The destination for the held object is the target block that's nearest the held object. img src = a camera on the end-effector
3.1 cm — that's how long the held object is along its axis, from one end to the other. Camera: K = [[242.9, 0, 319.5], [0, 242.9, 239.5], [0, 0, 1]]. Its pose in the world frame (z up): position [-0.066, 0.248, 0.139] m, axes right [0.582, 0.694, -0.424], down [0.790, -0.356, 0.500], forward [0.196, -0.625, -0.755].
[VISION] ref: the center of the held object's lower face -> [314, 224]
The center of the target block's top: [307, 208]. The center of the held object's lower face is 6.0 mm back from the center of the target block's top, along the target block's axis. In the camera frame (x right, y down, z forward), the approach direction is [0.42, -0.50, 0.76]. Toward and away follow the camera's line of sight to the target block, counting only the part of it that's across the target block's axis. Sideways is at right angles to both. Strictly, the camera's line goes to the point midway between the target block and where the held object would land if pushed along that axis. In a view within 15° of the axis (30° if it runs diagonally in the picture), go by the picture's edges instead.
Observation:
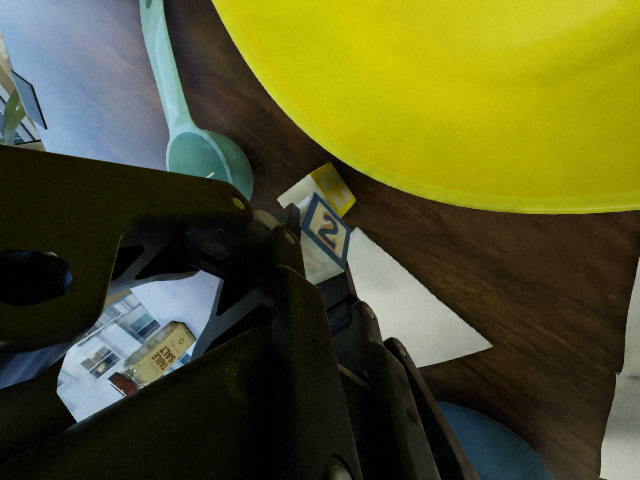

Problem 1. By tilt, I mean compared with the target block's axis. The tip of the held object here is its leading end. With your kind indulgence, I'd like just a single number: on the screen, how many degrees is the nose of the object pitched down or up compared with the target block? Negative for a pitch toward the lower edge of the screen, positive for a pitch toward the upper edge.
+15°
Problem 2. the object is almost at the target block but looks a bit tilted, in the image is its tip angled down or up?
its tip is angled up.
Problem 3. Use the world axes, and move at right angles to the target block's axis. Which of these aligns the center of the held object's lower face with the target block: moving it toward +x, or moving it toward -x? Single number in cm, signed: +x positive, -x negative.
-0.9
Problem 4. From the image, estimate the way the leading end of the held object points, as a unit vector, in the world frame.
[-0.24, -0.10, -0.97]
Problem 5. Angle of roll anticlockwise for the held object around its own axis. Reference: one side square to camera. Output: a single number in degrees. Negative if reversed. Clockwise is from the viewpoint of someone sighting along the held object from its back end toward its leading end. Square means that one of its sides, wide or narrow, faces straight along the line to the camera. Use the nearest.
-29
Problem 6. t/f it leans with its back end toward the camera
true
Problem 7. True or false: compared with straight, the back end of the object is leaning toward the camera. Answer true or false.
true
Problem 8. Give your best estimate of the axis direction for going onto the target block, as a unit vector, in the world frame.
[0.00, 0.00, -1.00]
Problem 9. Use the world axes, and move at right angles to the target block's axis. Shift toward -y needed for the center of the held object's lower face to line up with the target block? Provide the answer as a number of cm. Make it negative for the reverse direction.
+0.2
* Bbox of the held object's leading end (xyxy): [277, 190, 352, 252]
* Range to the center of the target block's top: 13.9 cm
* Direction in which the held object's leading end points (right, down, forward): [0.20, -0.64, 0.74]
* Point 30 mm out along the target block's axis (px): [277, 234]
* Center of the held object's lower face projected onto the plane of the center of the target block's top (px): [318, 219]
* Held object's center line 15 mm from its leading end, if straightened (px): [300, 238]
